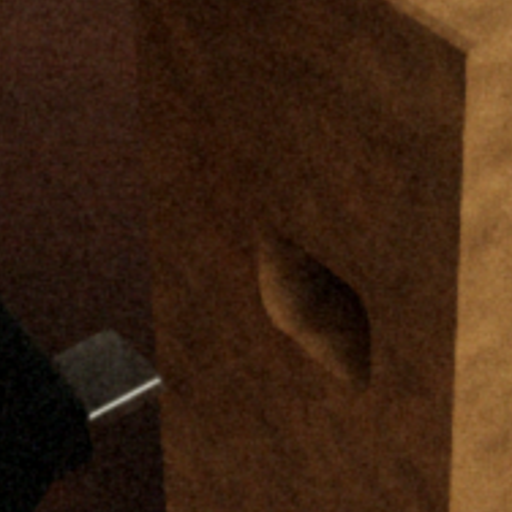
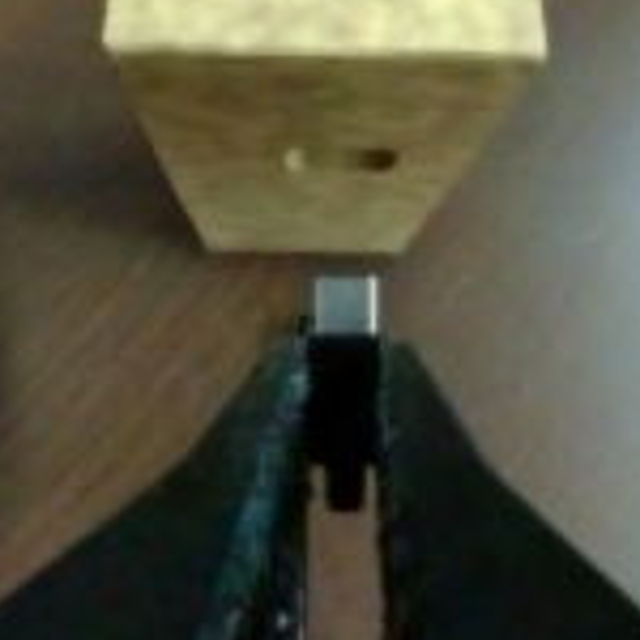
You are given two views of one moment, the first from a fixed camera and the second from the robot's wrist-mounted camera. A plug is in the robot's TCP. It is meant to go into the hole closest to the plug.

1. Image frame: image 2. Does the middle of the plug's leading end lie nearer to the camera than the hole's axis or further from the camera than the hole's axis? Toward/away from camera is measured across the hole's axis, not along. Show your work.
Image 2: leading end at (346, 278), hole at (341, 160)
Image 1: leading end at (137, 359), hole at (313, 307)
Let g be the gap along the axis, d the offset away from image 2's camera, and s the offset to the right in image 2
s ≈ 0.7 mm
In image 2 it looks 15.7 mm out along the axis: 0.95 g + 0.3 d = 15.7
In image 1 it looks -2.2 mm across the axis (down is positive): 0.76 d + 0.65 s = -2.2
Solving: g = 17.6 mm, d = -3.5 mm
Final answer: nearer
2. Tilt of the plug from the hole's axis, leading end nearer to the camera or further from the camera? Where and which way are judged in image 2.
nearer
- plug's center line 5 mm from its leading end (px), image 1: (83, 389)
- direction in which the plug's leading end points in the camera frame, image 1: [0.73, -0.43, 0.53]
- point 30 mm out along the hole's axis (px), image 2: (341, 371)
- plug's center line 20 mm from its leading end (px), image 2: (345, 426)
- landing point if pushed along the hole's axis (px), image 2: (346, 153)
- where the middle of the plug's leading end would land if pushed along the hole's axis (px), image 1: (316, 278)
